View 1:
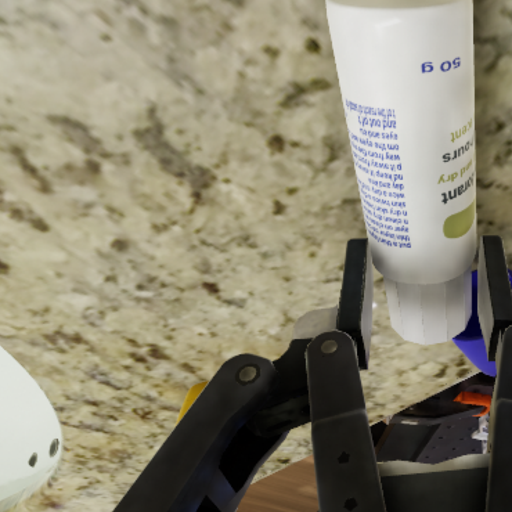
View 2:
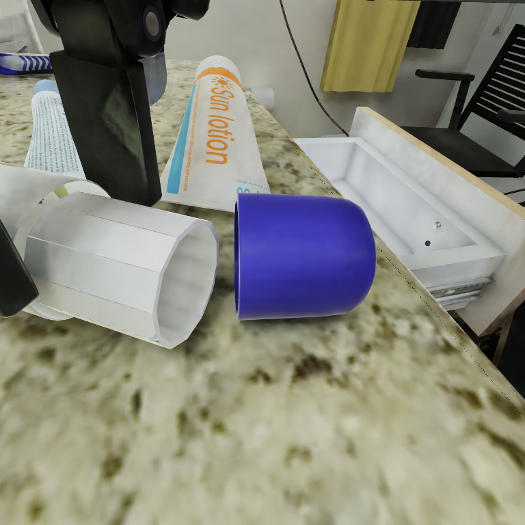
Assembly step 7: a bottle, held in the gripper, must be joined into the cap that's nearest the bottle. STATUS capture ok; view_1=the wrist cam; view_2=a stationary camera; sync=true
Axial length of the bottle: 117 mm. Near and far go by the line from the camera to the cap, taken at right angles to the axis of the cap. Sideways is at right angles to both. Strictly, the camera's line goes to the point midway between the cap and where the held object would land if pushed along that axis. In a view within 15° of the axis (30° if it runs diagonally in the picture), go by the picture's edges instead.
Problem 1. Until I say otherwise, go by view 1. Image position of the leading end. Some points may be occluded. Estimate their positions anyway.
(430, 312)
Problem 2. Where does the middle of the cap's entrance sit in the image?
(479, 301)
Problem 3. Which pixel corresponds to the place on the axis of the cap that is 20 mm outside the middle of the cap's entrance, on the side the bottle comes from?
(459, 272)
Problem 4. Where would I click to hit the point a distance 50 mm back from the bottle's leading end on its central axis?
(421, 210)
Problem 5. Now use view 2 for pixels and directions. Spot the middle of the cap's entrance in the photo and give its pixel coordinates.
(236, 257)
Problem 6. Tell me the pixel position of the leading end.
(191, 283)
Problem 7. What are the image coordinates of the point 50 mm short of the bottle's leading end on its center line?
(30, 238)
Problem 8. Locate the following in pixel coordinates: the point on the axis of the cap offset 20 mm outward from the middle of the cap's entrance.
(168, 257)
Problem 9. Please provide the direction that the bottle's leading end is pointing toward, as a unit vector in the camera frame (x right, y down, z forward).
[0.95, 0.24, -0.21]
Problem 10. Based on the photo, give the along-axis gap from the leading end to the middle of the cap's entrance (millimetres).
11.7 mm
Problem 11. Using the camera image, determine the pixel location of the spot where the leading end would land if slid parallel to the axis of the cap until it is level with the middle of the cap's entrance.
(239, 283)
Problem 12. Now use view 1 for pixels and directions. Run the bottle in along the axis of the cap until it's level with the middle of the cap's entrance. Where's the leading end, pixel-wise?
(443, 327)
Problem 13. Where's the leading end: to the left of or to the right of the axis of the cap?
Left
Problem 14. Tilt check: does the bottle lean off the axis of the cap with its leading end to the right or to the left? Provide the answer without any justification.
Left
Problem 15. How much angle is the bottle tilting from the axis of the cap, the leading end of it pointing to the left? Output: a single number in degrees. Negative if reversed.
23
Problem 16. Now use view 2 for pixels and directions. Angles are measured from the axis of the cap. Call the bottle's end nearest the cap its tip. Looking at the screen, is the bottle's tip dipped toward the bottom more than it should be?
Yes
